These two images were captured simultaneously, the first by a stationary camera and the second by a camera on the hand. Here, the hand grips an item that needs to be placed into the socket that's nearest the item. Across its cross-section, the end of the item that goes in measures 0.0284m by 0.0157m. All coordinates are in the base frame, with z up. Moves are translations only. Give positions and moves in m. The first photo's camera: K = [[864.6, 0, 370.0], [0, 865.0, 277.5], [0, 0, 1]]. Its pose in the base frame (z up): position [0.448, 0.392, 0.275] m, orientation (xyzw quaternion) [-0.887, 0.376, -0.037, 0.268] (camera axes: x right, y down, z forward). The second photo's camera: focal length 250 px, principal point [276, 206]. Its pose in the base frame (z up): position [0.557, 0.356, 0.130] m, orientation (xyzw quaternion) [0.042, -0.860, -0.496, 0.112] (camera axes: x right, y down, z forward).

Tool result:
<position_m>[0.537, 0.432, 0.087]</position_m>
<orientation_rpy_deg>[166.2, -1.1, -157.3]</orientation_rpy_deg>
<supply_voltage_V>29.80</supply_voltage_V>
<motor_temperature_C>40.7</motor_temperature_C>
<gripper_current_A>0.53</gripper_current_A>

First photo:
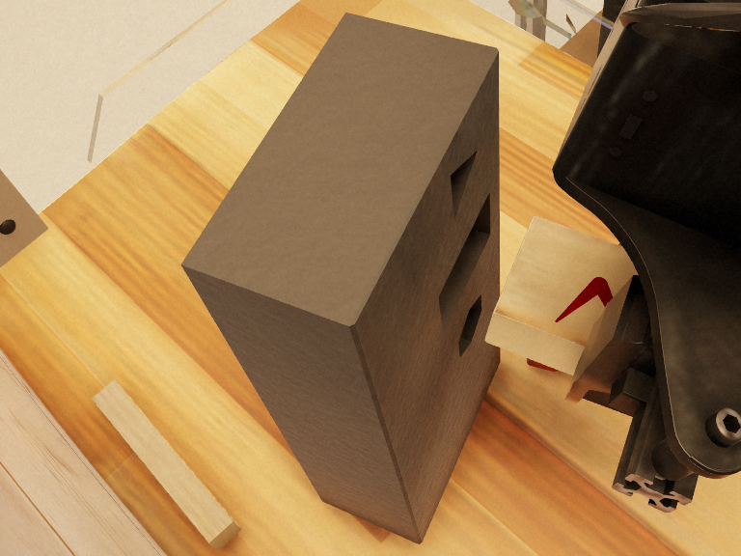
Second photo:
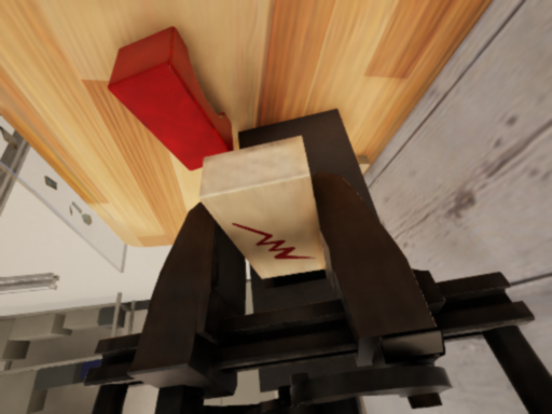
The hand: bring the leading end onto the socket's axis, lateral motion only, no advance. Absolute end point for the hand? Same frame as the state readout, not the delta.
[0.537, 0.432, 0.087]
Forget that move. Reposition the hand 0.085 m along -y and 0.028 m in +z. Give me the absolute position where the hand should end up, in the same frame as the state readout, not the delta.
[0.537, 0.347, 0.115]
